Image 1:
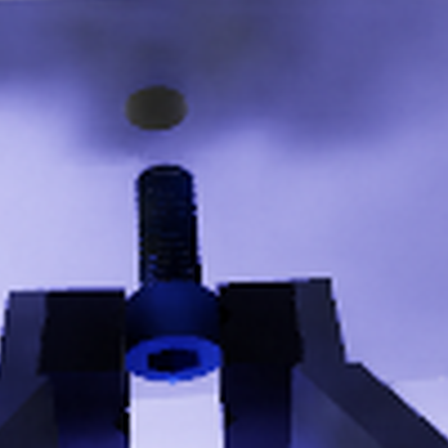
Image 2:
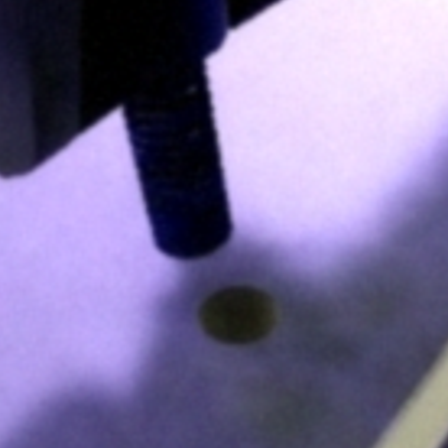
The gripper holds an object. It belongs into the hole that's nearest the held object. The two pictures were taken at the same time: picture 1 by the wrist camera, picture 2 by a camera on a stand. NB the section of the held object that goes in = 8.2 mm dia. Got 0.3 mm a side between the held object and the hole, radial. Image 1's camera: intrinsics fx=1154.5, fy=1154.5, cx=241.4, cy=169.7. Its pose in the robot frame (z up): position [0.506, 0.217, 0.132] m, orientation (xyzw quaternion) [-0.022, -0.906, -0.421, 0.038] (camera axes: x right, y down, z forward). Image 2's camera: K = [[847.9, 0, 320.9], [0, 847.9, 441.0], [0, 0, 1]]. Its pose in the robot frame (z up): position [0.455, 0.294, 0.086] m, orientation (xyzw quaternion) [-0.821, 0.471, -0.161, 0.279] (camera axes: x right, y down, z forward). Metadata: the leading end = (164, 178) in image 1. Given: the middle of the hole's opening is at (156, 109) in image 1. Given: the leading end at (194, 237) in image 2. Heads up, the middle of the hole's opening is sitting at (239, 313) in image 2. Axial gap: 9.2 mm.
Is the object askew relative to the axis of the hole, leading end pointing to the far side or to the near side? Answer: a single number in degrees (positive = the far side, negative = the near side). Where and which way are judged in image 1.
-4

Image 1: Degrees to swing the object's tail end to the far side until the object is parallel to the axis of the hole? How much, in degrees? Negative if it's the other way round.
-4

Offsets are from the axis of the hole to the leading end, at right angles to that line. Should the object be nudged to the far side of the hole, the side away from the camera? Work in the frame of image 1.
No

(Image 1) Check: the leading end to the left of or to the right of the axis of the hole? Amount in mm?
Right, 0.7 mm

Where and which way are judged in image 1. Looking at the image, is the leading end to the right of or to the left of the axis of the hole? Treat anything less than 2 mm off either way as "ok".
ok
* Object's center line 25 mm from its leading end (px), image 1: (172, 339)
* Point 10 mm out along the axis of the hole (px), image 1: (159, 163)
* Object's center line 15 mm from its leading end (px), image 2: (165, 98)
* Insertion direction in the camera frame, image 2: [0.00, 0.61, 0.79]
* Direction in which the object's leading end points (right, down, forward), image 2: [0.06, 0.65, 0.76]
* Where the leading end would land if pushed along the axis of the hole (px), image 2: (203, 302)
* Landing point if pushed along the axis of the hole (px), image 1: (162, 130)
